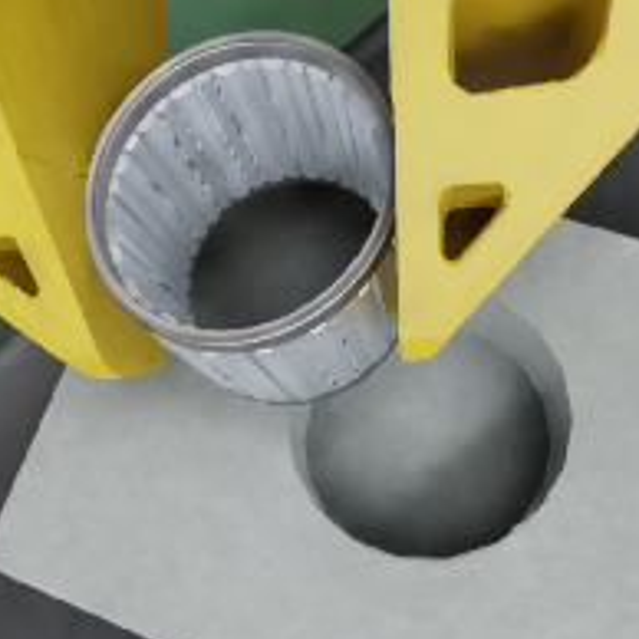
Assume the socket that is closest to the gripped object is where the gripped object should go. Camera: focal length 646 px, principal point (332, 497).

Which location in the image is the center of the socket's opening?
(425, 418)

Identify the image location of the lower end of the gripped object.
(294, 286)

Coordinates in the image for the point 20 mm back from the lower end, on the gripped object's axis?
(243, 197)

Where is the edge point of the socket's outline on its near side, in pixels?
(461, 556)

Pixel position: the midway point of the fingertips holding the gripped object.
(267, 366)

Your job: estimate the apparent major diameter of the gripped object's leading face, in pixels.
247 px

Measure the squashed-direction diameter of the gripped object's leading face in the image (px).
223 px

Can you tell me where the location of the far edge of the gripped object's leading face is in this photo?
(269, 178)

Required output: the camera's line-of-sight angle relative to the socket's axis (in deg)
15 deg

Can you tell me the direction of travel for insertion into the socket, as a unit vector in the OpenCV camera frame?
[0.13, 0.13, 0.98]

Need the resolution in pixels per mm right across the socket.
7.8

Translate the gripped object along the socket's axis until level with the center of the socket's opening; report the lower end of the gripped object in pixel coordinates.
(301, 302)

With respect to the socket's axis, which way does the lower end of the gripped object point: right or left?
right

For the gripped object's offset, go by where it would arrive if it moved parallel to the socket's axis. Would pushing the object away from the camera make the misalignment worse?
Yes

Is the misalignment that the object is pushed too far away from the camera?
Yes
